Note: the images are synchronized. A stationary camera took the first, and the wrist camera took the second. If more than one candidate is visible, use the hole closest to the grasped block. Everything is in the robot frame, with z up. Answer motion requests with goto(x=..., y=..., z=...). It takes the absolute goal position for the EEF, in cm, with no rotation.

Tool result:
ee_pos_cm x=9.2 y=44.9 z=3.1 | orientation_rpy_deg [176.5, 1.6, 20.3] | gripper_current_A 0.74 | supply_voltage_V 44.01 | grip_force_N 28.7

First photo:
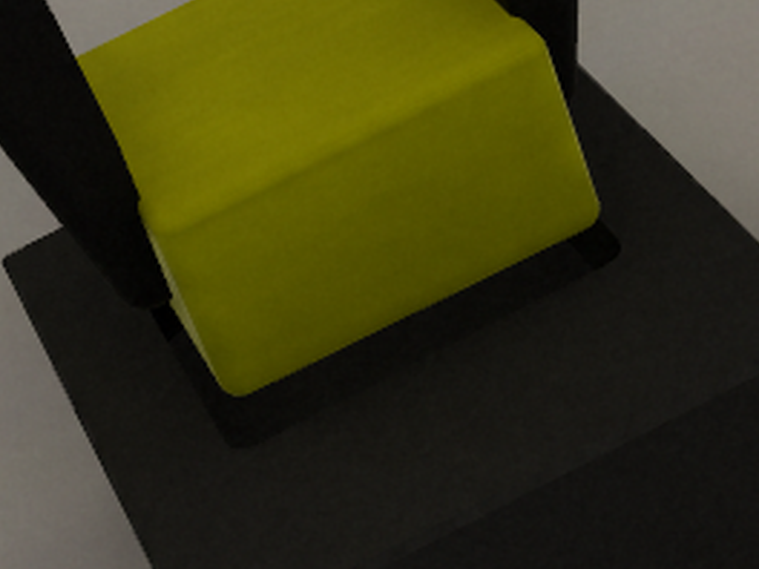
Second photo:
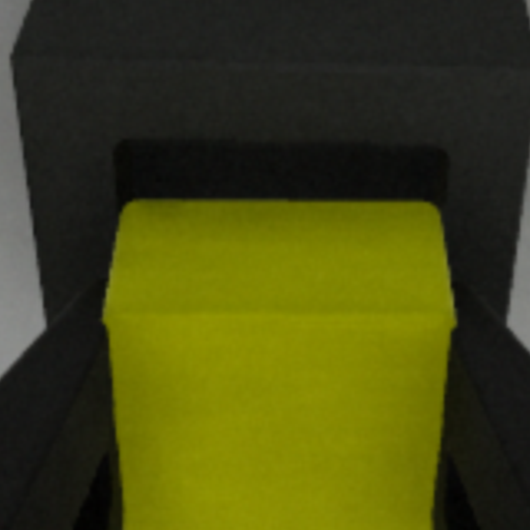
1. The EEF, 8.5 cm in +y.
goto(x=9.2, y=53.4, z=3.1)
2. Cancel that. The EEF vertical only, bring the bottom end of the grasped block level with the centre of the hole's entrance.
goto(x=9.2, y=44.9, z=2.7)
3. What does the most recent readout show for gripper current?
0.74 A
